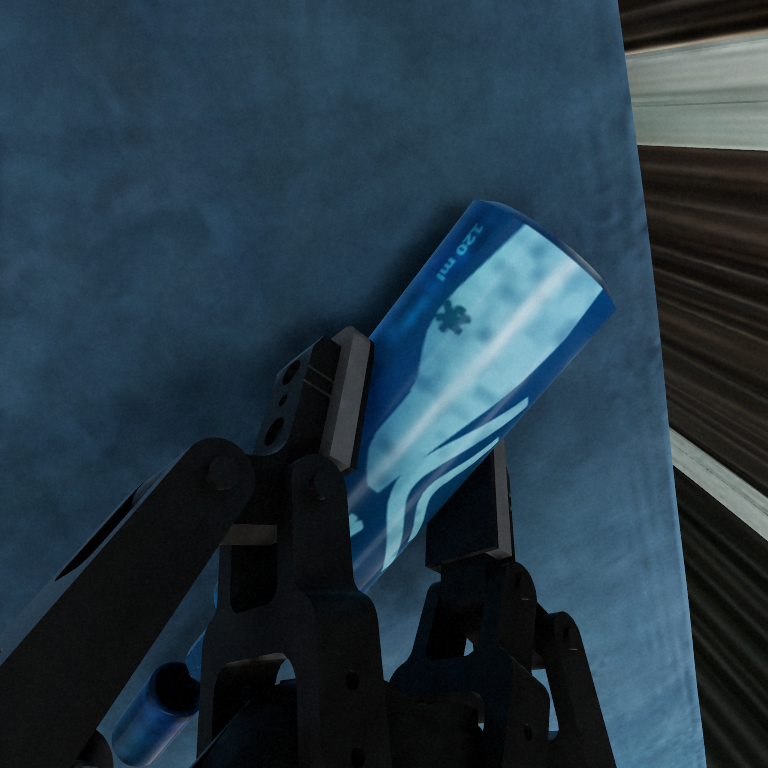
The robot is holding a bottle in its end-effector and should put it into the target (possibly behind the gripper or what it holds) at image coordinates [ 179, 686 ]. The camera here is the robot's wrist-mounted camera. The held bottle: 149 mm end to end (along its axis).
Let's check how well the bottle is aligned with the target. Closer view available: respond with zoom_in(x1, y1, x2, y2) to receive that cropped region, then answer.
zoom_in(110, 608, 270, 768)
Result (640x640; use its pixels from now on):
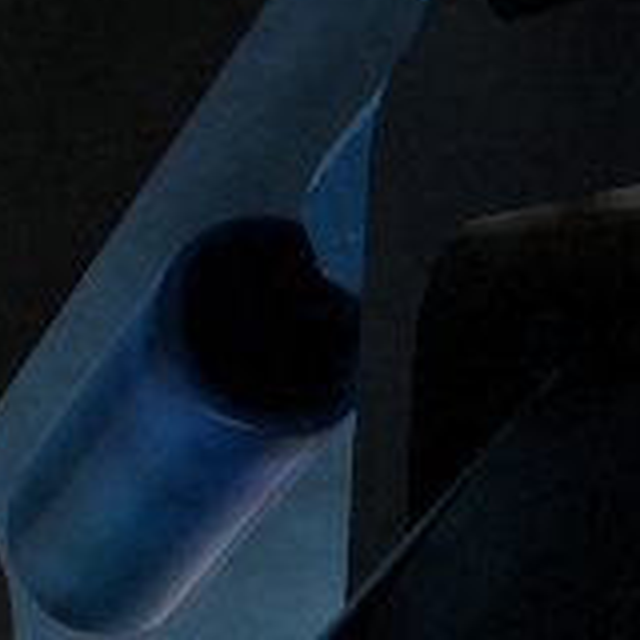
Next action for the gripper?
Move the bottle 2 mm to the left and 2 mm away from the viewer. Then guide it straight in.
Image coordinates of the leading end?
[384, 226]
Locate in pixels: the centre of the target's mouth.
[277, 314]
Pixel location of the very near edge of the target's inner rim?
[219, 387]
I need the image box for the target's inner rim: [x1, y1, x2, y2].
[181, 223, 369, 412]
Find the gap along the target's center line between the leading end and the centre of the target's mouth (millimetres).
14 mm
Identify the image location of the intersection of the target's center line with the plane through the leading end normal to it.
[375, 191]
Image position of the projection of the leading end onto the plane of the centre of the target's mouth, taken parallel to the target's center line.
[285, 350]
